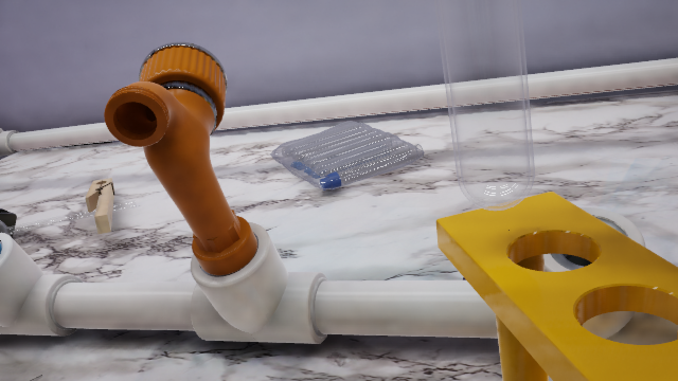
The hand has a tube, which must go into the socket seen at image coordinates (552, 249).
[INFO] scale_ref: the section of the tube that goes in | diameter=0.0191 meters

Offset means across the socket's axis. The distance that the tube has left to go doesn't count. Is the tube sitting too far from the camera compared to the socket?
Yes
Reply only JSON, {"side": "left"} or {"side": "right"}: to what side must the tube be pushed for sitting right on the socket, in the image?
{"side": "right"}
